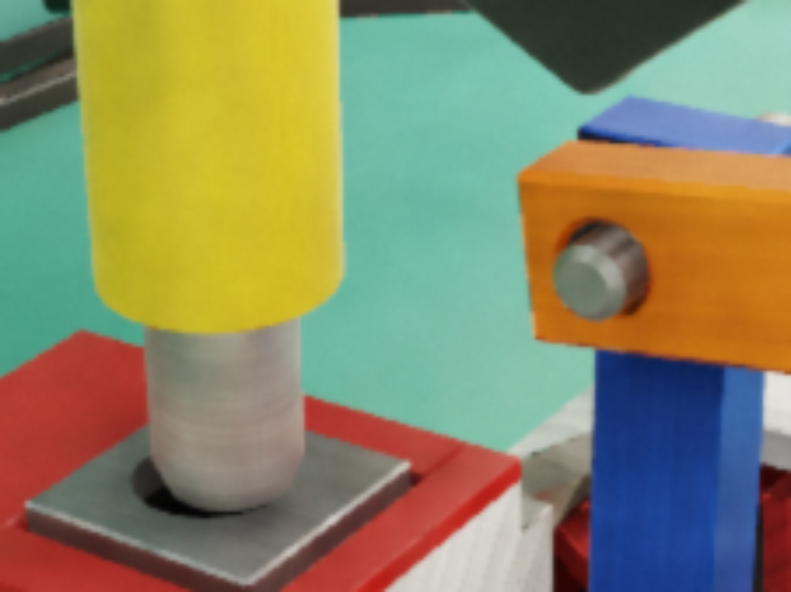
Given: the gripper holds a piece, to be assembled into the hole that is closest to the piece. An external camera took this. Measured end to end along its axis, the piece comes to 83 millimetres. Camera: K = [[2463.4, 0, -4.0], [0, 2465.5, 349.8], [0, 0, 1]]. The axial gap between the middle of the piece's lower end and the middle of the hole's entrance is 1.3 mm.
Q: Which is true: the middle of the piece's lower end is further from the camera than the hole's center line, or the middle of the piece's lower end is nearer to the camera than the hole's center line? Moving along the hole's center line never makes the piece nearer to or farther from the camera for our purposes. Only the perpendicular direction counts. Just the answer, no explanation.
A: Nearer
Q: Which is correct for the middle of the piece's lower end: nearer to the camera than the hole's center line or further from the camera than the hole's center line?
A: Nearer
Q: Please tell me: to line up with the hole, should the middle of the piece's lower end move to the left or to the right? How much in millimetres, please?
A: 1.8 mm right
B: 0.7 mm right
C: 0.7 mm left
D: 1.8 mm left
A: D
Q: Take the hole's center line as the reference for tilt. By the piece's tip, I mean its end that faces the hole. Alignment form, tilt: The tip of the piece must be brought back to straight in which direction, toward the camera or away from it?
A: The tip must be brought back 3° toward the camera.
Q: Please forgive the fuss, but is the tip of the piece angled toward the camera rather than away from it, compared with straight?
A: No
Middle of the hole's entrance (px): (209, 478)
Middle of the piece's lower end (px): (229, 477)
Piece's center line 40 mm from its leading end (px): (208, 76)
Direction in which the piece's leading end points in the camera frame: [0.09, 0.87, 0.48]
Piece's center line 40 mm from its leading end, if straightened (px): (208, 68)
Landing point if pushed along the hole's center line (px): (229, 490)
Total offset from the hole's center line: 3.0 mm
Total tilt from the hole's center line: 3 deg
